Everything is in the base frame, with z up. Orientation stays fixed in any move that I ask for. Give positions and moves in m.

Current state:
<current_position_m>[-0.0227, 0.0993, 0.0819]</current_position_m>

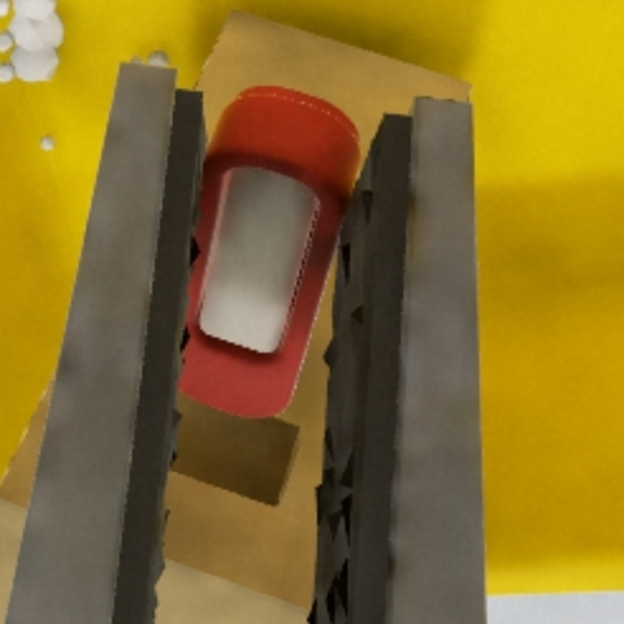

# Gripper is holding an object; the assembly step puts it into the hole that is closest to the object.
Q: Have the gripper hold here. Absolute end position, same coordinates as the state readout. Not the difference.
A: [-0.0227, 0.0993, 0.0819]
